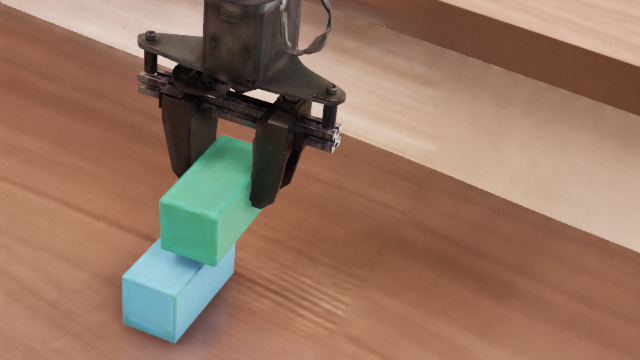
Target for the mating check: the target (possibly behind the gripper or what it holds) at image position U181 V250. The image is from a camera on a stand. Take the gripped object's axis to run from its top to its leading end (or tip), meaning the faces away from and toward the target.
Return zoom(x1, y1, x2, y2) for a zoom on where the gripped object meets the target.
zoom(40, 50, 350, 360)
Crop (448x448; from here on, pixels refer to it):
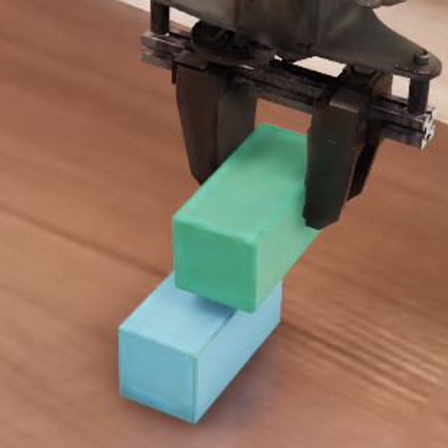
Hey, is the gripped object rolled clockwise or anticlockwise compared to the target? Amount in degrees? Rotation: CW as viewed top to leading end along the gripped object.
0°
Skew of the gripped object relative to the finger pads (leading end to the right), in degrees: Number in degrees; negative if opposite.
1
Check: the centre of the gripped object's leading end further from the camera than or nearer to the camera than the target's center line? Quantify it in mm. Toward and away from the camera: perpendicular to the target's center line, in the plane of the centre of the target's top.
11.5 mm further
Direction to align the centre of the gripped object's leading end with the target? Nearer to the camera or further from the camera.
nearer
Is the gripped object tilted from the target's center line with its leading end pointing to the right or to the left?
right
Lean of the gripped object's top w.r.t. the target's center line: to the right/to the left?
left
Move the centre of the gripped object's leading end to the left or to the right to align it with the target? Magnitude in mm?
16.9 mm left
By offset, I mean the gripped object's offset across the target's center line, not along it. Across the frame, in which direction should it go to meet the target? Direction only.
left
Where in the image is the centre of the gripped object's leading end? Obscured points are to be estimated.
(257, 249)
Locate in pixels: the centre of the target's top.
(203, 290)
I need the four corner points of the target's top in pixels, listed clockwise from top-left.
(210, 229), (286, 255), (197, 357), (115, 327)
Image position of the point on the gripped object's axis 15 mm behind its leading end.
(257, 213)
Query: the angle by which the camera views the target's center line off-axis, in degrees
52
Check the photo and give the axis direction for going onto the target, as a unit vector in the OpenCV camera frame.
[-0.09, 0.82, 0.56]
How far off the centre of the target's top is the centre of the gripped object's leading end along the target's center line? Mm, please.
8.6 mm
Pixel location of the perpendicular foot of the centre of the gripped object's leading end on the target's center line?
(204, 269)
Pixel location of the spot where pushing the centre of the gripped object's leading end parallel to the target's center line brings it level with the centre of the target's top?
(256, 270)
